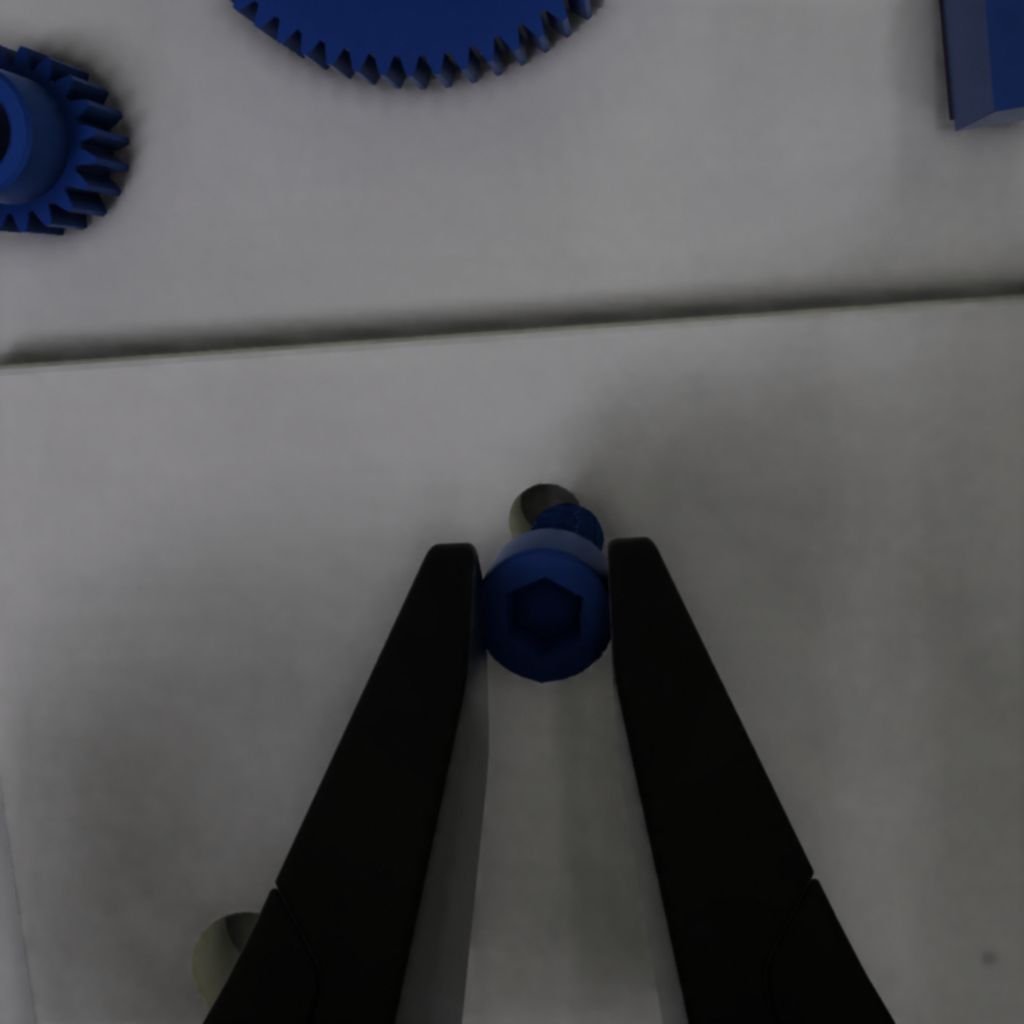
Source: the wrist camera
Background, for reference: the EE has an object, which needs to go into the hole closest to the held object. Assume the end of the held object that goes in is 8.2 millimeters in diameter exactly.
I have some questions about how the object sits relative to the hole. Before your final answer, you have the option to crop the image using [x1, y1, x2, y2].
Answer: [460, 470, 680, 690]
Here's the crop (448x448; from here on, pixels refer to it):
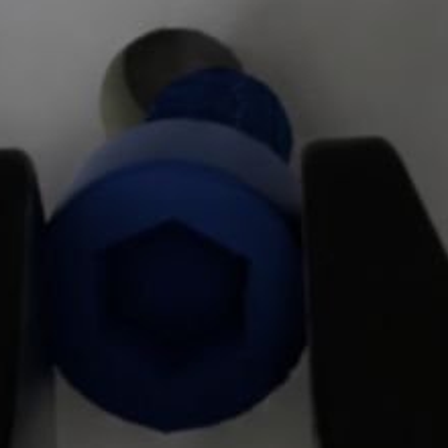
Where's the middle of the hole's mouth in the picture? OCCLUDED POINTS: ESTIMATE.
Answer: [176, 103]
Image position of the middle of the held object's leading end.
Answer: [218, 137]
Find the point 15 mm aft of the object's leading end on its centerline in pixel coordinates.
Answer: [195, 215]
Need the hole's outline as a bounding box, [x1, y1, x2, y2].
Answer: [101, 29, 251, 177]
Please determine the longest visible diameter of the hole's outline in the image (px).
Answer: 151
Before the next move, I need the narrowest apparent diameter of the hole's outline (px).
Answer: 146
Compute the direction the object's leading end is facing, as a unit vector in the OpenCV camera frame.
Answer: [0.12, -0.24, 0.96]
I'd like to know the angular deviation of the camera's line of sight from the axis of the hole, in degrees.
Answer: 11.5
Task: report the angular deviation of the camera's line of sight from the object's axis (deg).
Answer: 15.7
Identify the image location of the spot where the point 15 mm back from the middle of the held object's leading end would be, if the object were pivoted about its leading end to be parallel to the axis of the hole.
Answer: [200, 196]
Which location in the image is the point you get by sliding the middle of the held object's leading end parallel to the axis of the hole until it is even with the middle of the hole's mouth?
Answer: [227, 104]
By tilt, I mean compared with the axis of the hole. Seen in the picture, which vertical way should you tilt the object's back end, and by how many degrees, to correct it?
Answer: Up, 3.7°
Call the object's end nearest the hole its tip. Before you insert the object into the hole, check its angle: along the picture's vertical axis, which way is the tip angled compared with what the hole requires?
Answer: Up
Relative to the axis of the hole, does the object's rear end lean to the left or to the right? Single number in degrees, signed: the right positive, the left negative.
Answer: -1.0
